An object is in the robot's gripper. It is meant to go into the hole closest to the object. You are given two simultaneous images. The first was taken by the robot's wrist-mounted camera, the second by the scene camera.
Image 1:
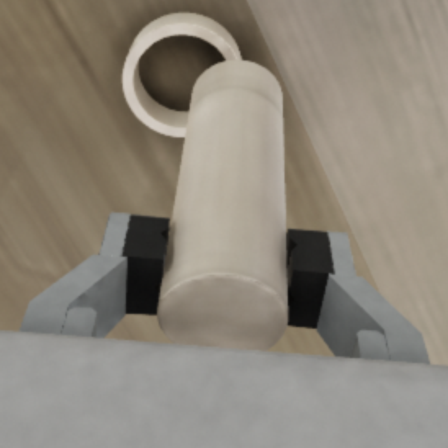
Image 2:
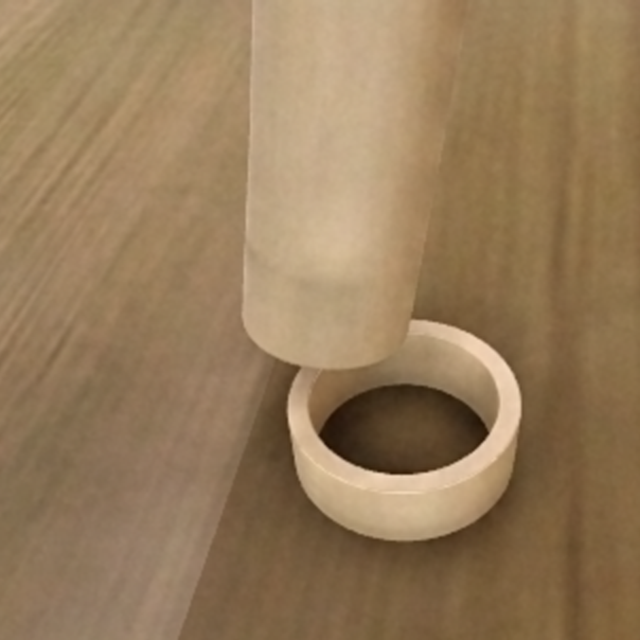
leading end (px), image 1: (237,97)
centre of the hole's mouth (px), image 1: (182,82)
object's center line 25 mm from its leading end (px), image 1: (234,144)
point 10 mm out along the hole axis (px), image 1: (180,93)
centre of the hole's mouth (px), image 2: (402,398)
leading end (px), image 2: (325,322)
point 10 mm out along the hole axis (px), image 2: (402,358)
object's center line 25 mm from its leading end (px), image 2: (338,192)
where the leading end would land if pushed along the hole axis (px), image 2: (328,350)
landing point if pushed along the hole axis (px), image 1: (236,90)
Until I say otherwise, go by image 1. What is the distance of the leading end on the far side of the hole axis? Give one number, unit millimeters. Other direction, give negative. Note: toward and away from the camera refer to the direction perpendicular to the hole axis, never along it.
+1
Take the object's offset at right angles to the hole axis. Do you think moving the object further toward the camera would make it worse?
No
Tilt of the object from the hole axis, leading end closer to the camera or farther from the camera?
closer
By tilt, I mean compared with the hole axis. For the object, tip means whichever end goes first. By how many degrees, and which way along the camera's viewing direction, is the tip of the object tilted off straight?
12° toward the camera
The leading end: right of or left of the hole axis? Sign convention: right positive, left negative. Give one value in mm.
+18
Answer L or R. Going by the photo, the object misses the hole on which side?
R
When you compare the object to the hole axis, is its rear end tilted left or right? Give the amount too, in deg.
1° left
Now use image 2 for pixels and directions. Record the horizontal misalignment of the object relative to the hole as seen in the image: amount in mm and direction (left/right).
13 mm left
